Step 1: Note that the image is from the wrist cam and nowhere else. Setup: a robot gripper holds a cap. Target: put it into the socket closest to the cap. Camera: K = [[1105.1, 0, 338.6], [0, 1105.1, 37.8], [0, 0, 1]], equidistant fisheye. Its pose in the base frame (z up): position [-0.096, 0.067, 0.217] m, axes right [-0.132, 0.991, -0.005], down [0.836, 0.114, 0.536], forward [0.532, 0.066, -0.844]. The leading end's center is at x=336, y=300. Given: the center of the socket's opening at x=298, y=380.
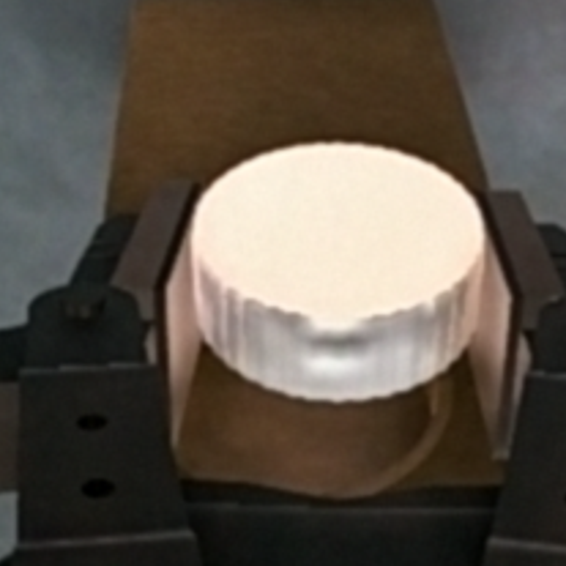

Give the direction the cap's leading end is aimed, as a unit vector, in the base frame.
[0.99, 0.11, 0.09]
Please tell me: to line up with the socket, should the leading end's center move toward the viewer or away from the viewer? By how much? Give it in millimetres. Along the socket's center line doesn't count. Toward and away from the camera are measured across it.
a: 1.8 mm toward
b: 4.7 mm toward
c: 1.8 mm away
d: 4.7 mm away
b
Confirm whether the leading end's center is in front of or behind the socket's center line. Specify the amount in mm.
behind, 4.7 mm
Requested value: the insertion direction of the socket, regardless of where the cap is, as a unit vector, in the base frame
[0.99, 0.12, 0.00]
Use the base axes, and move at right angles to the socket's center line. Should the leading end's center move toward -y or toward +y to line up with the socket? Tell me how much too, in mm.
-y, 5.2 mm
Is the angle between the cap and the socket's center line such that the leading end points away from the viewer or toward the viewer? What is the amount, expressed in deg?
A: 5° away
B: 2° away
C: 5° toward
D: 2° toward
C
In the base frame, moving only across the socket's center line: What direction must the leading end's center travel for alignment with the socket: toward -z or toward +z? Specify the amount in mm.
+z, 4.7 mm
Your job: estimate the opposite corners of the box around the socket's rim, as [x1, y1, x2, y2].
[159, 283, 438, 495]
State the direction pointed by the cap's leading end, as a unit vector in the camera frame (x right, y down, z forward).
[-0.02, 0.89, 0.46]
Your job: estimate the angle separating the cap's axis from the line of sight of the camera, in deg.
49°
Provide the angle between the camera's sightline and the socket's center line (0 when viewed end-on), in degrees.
40°
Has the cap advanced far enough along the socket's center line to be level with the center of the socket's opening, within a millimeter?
no
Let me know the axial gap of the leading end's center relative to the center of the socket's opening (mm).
11.9 mm
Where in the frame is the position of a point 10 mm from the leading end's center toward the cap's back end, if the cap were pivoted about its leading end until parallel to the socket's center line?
x=338, y=248
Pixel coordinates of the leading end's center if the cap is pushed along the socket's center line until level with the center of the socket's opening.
x=335, y=356
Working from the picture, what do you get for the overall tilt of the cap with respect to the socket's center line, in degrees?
5°
